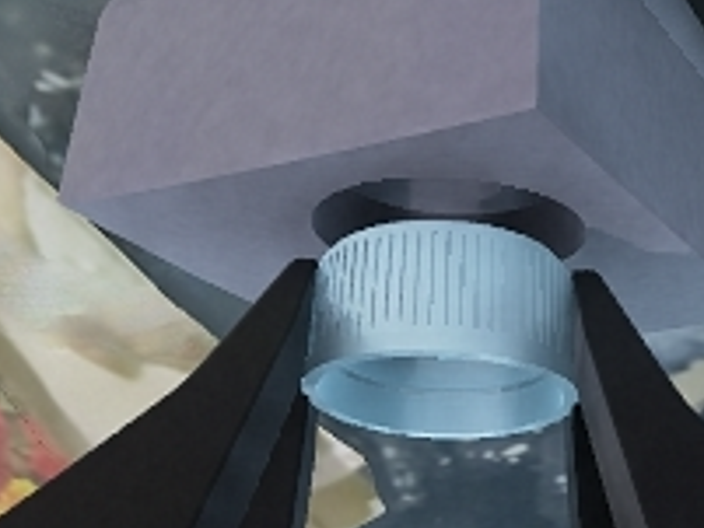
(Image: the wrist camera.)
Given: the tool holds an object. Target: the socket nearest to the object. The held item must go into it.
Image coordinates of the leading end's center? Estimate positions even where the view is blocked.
[444, 274]
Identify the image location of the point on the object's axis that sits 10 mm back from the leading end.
[441, 351]
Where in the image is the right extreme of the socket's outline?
[586, 239]
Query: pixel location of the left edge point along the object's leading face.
[319, 267]
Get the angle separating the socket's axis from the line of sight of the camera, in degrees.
68
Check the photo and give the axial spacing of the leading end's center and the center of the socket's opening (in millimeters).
5.4
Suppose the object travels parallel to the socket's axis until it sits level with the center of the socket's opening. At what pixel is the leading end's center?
[446, 232]
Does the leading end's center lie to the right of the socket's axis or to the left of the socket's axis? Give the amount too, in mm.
0.3 mm left
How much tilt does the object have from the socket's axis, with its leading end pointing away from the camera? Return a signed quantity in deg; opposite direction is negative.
6
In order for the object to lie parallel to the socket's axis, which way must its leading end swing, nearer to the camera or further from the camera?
nearer
